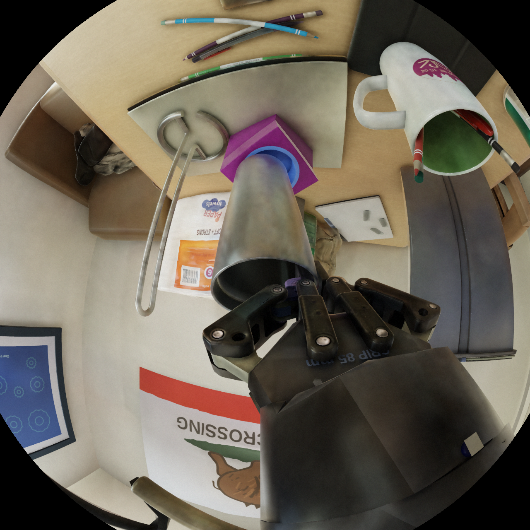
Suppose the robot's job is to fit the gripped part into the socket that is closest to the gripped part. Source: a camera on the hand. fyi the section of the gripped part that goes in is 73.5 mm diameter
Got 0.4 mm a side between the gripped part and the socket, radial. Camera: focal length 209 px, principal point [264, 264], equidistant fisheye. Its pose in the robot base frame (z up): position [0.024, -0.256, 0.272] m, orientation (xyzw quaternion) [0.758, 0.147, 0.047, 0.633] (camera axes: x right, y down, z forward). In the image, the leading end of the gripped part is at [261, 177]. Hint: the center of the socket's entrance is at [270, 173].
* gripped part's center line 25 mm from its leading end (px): [261, 185]
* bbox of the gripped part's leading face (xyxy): [235, 153, 287, 198]
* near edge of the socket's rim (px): [268, 149]
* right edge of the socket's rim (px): [295, 171]
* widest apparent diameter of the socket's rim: 51 px
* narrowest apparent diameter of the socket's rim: 44 px
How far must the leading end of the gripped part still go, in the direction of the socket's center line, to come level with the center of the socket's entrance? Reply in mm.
Can't tell exactly from this far: about 0 to 17 mm. A closer look would settle it.
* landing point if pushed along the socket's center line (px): [261, 173]
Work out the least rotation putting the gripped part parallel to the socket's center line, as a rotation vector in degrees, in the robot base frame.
[2, 1, -1]
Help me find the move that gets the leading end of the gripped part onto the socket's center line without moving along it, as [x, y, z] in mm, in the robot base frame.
[12.0, 4.0, -2.2]
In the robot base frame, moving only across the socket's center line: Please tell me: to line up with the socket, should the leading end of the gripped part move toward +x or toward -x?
+x
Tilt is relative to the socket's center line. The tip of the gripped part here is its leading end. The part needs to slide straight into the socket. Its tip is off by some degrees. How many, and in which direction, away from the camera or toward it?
2 degrees, away from the camera.
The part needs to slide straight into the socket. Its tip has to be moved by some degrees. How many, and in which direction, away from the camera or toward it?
2 degrees, toward the camera.
